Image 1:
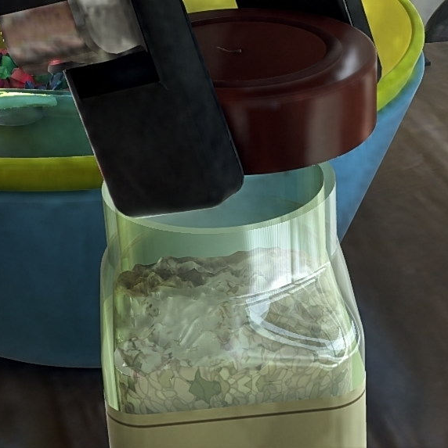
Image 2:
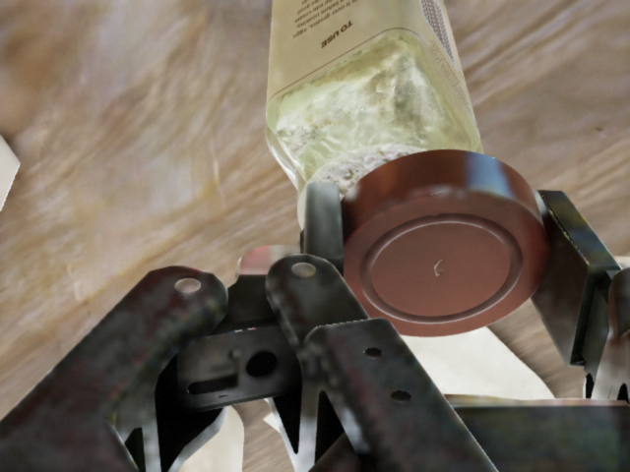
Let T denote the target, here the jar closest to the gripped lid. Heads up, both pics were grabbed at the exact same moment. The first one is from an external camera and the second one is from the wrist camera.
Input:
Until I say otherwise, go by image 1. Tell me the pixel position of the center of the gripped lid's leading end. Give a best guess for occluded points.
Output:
(242, 119)
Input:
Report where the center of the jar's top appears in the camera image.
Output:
(219, 180)
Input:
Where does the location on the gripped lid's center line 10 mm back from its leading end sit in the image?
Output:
(240, 64)
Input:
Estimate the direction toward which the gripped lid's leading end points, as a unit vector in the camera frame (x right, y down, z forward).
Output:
[0.02, 0.89, 0.46]
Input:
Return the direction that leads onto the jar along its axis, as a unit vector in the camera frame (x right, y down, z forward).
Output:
[0.03, 0.89, 0.45]
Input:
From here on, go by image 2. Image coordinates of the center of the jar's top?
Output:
(383, 211)
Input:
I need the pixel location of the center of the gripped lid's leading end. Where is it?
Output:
(433, 230)
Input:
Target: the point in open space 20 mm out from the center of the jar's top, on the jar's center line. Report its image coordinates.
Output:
(390, 278)
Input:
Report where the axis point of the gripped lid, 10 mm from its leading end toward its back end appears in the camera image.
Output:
(438, 264)
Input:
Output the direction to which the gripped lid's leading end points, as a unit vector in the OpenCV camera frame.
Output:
[-0.01, -0.71, 0.70]
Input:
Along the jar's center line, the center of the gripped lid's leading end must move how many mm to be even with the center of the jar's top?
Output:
7 mm
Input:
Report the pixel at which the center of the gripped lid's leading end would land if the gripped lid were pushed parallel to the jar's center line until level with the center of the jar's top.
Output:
(429, 208)
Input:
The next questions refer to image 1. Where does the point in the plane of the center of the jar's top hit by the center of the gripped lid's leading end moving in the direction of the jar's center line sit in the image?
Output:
(244, 156)
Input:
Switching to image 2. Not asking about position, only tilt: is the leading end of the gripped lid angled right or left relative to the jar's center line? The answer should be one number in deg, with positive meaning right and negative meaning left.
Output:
+0.3
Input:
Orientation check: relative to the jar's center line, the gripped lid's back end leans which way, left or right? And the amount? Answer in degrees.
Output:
0.3° left
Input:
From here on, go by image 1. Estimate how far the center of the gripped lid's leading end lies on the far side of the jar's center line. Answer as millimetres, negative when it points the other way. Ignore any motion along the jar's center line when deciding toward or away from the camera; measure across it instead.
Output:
+9
